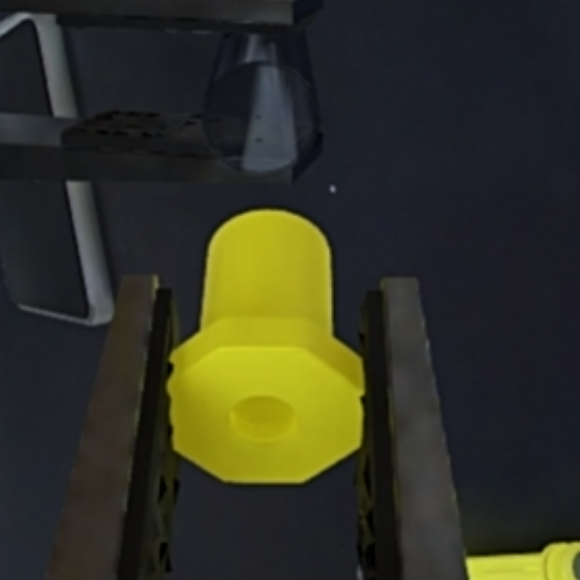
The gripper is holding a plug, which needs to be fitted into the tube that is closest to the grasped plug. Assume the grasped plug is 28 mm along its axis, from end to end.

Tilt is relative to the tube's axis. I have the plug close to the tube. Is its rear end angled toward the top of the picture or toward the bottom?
Bottom

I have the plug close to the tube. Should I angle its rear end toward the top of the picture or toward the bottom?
Top

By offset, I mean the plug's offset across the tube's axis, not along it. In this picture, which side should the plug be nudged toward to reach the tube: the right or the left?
It should be nudged toward the left.

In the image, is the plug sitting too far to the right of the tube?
Yes

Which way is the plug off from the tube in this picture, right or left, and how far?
Right, 1 mm

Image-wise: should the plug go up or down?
Up

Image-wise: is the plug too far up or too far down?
Too far down

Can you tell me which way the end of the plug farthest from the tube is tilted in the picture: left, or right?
Left
